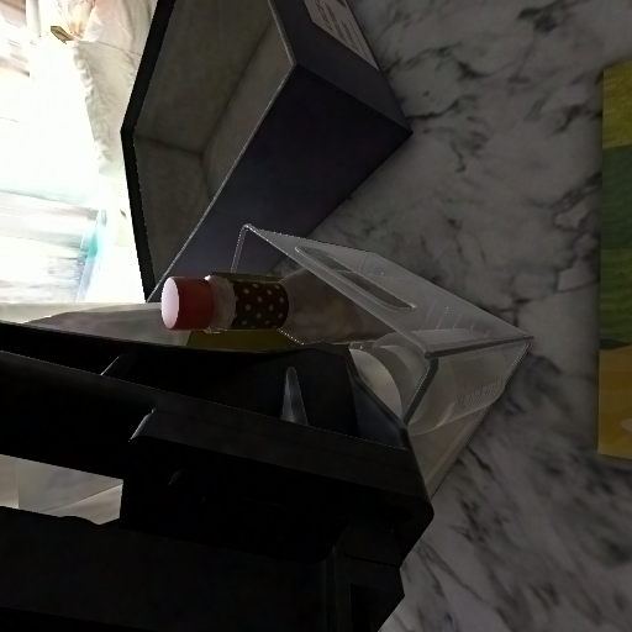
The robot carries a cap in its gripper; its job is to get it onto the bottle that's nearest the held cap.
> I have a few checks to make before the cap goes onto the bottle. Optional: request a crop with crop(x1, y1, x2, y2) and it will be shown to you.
crop(250, 270, 450, 470)
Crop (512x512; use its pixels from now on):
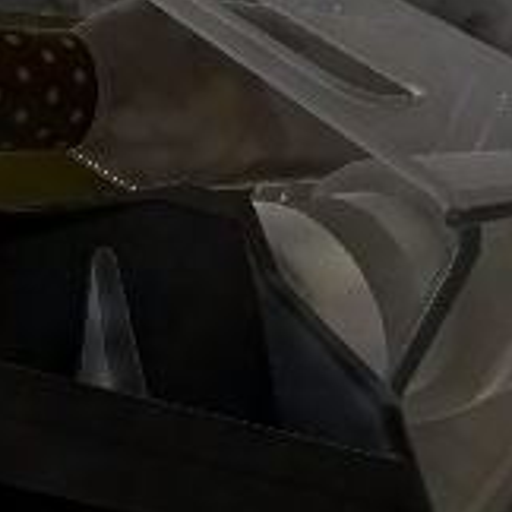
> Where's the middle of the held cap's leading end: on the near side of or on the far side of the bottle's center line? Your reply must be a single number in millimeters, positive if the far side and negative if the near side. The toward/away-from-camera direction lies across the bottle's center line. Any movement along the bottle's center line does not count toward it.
-0.4
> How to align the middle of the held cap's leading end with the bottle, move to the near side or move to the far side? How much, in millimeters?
Far side, 0.4 mm
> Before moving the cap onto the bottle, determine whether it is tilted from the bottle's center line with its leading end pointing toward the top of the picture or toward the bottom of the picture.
Up
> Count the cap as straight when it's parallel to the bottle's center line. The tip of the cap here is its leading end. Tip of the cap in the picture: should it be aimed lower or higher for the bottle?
lower
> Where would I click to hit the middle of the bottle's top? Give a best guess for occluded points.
(327, 302)
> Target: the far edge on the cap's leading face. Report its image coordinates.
(186, 353)
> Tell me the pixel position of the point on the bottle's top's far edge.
(251, 321)
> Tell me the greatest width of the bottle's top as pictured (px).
219 px
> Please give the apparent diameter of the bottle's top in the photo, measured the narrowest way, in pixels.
167 px
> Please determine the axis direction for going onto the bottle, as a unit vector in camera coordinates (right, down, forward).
[0.74, 0.00, 0.68]
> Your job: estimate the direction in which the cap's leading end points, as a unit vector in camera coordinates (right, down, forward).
[0.71, -0.06, 0.70]
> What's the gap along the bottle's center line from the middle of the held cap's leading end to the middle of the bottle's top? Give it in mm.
17.1 mm
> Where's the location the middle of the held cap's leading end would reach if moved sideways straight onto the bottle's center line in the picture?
(267, 316)
